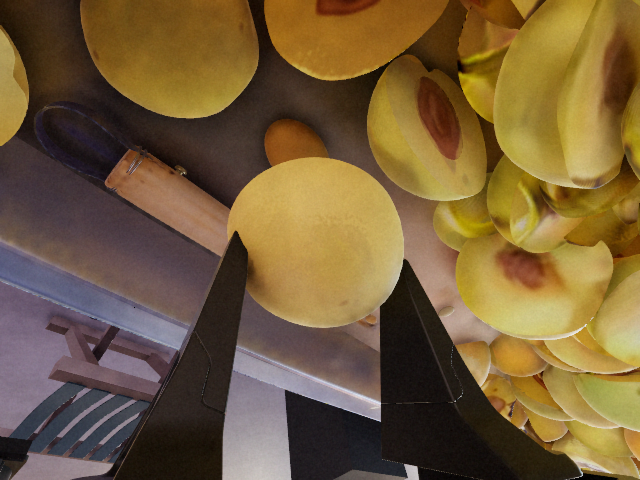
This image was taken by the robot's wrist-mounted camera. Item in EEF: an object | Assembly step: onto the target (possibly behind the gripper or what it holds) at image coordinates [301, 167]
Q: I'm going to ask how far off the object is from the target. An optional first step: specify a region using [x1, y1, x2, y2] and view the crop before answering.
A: [150, 100, 460, 410]
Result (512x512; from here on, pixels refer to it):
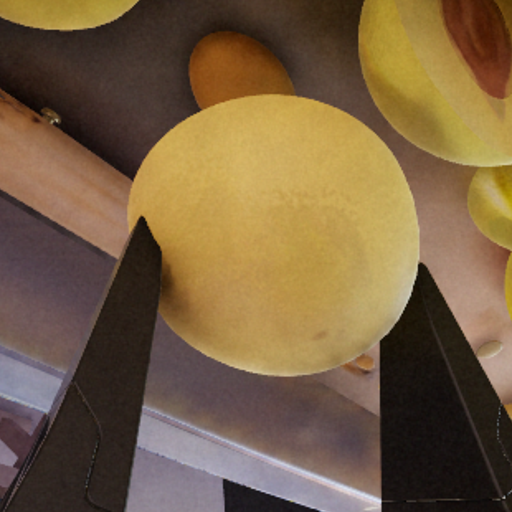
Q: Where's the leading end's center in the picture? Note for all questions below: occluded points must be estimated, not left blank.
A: [279, 233]
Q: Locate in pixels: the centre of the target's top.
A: [250, 111]
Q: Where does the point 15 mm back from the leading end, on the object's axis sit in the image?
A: [296, 277]
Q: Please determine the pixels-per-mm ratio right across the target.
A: 3.4
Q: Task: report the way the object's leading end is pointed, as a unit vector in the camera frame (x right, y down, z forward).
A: [-0.22, -0.60, 0.77]
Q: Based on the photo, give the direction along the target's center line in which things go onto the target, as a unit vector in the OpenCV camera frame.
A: [-0.15, -0.63, 0.76]
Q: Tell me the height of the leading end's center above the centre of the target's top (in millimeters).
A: 52.8
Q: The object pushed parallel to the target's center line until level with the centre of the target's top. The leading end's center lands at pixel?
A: [253, 118]
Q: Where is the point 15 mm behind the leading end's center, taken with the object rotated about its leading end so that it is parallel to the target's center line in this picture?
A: [290, 280]
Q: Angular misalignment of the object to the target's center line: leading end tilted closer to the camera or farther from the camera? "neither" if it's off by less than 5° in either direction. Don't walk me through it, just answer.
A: neither
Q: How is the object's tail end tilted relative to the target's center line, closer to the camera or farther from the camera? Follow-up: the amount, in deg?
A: 1° closer
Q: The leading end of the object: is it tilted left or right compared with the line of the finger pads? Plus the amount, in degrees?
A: 2° right
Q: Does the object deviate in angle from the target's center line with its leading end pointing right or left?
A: left
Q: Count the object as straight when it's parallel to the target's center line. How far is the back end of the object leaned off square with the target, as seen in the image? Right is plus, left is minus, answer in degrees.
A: 4°
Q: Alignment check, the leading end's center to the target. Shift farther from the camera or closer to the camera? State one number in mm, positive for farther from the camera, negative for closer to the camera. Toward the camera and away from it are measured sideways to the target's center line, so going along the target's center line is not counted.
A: -2.3
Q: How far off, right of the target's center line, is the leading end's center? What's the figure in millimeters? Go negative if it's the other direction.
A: 0.2
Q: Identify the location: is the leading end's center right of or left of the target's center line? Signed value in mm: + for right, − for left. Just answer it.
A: 0.2
